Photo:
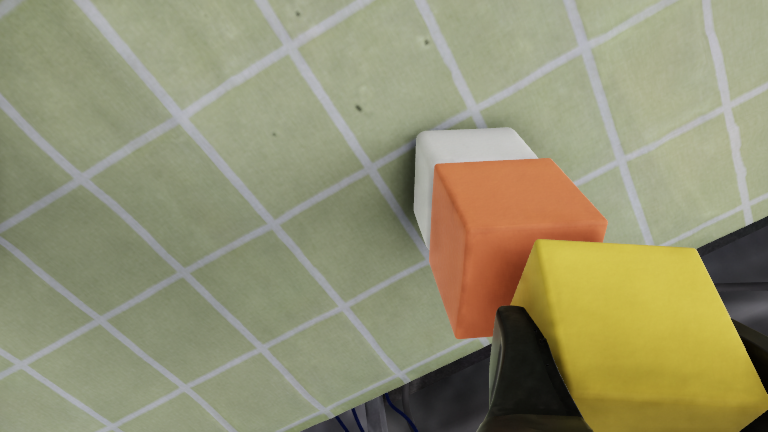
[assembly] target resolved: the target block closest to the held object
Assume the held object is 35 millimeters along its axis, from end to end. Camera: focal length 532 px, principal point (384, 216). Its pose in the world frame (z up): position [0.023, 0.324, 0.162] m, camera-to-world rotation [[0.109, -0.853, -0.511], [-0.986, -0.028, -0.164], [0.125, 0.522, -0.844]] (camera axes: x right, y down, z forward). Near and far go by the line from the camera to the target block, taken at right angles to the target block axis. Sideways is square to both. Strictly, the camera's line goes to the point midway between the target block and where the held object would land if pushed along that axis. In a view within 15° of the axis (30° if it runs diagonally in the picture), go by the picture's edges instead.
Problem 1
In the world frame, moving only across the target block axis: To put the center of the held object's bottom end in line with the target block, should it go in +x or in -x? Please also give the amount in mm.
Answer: 6.4 mm -x

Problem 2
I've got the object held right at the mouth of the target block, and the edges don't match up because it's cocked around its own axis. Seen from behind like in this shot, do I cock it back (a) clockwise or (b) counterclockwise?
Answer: b

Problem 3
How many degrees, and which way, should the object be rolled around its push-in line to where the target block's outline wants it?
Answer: 2.0° counterclockwise.

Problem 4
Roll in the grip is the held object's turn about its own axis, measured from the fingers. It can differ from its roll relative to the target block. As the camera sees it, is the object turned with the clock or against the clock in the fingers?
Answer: with

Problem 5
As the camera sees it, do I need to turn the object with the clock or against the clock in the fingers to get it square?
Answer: against

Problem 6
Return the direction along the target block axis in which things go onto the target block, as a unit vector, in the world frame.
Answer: [0.00, 0.00, -1.00]

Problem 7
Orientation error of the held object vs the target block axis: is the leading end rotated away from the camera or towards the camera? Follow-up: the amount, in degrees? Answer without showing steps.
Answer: 7.2 degrees towards

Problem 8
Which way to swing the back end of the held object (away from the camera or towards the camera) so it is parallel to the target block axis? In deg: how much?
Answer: 7.2 degrees towards

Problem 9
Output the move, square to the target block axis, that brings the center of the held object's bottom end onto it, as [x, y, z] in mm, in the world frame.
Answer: [-6.4, 9.8, 0.0]

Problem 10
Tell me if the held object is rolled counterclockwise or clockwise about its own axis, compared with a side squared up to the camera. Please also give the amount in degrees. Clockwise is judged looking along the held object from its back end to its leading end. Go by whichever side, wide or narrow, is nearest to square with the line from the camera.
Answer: 27.2 degrees clockwise

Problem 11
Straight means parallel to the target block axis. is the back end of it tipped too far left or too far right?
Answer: left

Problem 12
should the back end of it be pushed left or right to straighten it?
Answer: right

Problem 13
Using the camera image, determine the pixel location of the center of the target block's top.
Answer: (529, 284)

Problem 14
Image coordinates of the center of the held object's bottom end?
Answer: (589, 288)

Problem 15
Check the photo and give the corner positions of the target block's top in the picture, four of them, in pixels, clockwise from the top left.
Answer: (467, 230), (611, 220), (581, 331), (455, 342)

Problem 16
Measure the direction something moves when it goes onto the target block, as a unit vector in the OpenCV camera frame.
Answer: [-0.13, -0.52, 0.84]

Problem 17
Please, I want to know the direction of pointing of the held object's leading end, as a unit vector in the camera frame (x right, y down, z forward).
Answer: [0.03, -0.72, 0.69]

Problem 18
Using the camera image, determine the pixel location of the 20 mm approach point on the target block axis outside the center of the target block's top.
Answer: (561, 342)

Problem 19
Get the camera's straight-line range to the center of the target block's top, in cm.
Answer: 13.9 cm

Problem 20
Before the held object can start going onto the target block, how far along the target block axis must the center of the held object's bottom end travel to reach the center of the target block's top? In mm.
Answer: 9.3 mm

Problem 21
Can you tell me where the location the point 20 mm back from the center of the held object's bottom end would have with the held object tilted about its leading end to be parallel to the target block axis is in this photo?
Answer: (634, 352)
